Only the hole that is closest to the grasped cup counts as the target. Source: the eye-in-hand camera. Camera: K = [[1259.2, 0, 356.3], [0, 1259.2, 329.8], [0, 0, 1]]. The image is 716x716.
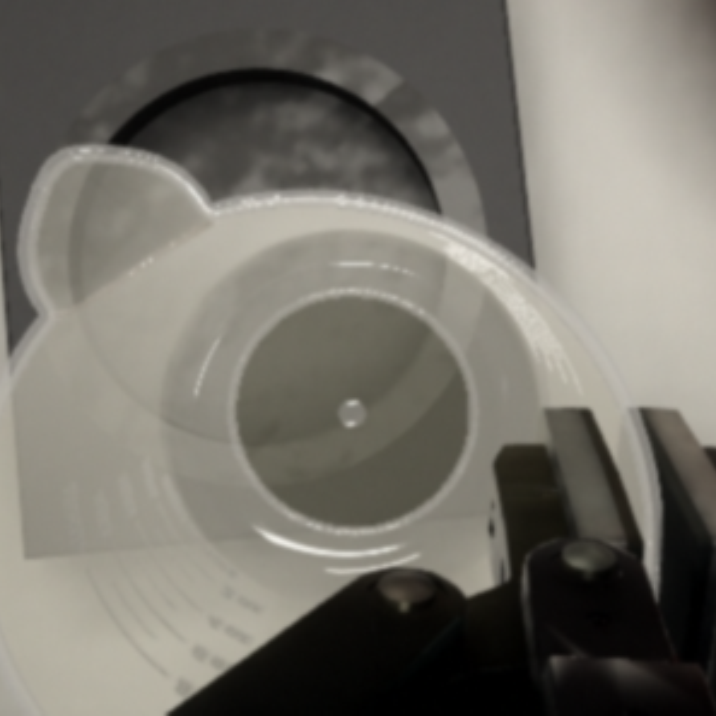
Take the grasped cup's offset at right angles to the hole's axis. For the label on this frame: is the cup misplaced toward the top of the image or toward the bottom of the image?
Bottom
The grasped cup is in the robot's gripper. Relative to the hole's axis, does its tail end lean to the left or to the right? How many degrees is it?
left, 1 deg
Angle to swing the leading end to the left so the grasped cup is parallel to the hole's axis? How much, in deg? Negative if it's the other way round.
1
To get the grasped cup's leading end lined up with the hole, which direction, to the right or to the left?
left
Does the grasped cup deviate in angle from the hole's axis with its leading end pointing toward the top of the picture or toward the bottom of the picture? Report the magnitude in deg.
up, 11 deg
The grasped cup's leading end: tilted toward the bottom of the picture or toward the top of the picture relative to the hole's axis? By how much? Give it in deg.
up, 11 deg
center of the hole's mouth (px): (255, 254)
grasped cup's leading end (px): (352, 412)
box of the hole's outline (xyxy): [68, 69, 444, 444]
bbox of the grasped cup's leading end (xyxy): [200, 259, 506, 561]
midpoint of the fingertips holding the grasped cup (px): (600, 478)
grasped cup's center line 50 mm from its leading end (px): (331, 474)
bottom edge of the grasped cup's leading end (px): (354, 561)
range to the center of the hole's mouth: 24.3 cm
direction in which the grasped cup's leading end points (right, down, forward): [0.06, -0.11, 0.99]
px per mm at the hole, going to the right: 5.2
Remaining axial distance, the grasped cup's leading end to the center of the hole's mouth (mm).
Unclear from nearly end-on: probably 0 to 18 mm. A look from the side would settle it.
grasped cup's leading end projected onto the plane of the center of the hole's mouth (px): (353, 412)
